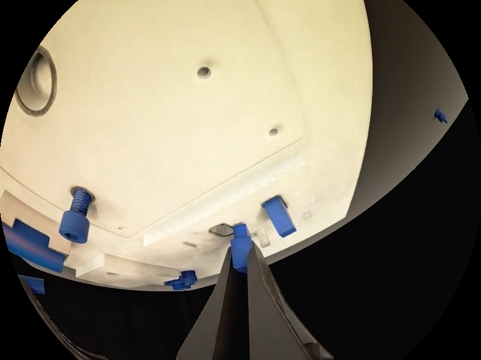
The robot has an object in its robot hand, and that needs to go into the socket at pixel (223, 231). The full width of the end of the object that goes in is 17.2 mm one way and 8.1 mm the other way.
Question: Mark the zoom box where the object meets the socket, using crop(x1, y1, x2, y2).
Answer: crop(190, 180, 290, 280)
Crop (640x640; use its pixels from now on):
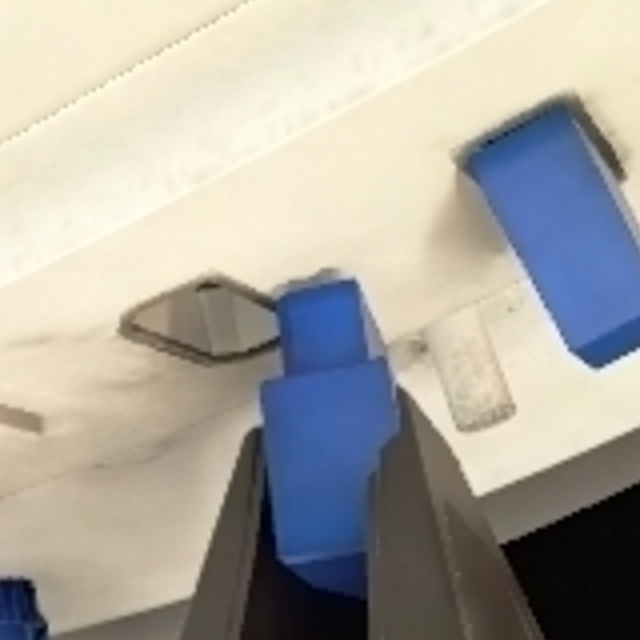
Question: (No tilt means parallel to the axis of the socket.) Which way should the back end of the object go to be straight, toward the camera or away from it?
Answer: Away from the camera, by 5°.
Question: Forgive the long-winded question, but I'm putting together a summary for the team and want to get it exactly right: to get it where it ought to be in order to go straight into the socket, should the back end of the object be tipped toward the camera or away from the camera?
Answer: Away
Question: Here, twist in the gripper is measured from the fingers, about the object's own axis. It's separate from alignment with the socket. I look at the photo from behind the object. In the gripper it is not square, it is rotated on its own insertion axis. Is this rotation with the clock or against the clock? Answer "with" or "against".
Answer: with
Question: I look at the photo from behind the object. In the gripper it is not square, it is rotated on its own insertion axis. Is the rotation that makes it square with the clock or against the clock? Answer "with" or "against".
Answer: against
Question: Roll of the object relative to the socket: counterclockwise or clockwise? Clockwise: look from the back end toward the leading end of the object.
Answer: Clockwise
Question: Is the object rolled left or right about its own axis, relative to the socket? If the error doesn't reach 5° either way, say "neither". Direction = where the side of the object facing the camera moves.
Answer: Right
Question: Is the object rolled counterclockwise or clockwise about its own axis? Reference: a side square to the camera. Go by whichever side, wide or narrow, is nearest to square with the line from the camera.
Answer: Counterclockwise
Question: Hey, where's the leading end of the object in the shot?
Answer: (332, 323)
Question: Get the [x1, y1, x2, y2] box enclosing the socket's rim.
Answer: [132, 283, 307, 358]
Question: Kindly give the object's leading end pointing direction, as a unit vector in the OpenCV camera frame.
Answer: [-0.13, -0.72, 0.69]
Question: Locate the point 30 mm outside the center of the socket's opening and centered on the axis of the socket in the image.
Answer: (291, 614)
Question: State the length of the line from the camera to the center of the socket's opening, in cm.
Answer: 10.9 cm
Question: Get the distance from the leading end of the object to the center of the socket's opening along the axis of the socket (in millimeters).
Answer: 3.1 mm
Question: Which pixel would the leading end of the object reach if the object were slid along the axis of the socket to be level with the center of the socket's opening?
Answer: (324, 296)
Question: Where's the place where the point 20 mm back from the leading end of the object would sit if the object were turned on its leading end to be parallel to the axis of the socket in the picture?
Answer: (389, 512)
